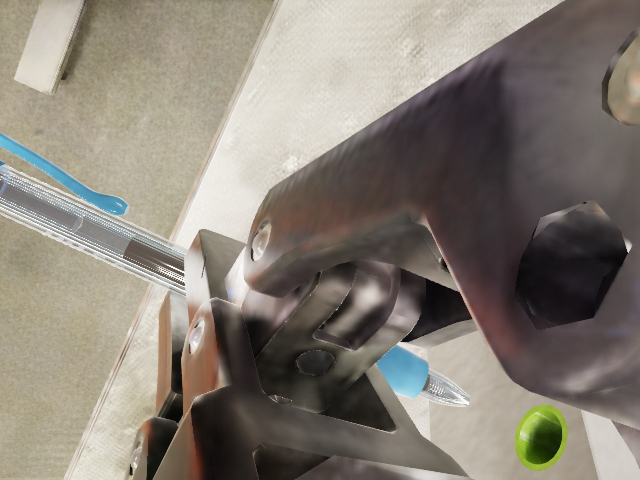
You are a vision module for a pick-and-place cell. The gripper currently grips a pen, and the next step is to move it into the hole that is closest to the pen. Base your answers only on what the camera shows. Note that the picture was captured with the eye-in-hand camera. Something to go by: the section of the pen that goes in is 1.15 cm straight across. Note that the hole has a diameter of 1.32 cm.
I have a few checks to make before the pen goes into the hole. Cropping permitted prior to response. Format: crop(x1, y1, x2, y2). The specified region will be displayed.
crop(300, 220, 560, 480)
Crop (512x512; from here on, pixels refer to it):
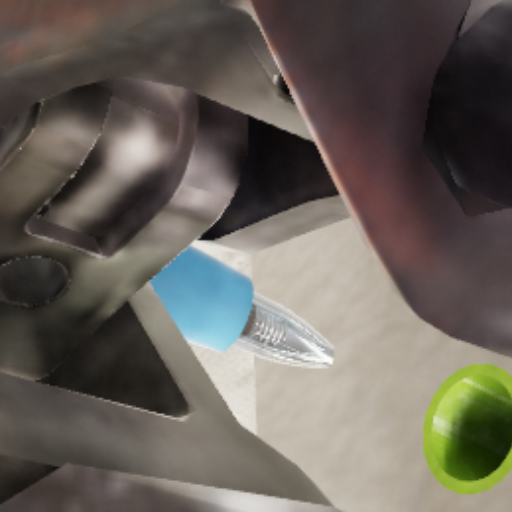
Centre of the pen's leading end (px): [328, 357]
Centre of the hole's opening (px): [472, 427]
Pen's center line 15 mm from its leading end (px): [219, 307]
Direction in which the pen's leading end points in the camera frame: [0.89, 0.43, 0.15]
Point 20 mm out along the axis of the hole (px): [350, 367]
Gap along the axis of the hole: 22.2 mm
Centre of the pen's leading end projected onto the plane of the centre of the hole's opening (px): [462, 422]
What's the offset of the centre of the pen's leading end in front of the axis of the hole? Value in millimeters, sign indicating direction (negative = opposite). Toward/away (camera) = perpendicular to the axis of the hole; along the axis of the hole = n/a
-1.7
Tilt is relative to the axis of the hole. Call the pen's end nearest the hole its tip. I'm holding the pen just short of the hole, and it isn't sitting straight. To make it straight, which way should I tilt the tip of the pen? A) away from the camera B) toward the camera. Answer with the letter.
A
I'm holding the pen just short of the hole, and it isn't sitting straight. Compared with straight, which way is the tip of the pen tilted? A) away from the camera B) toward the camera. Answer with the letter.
B
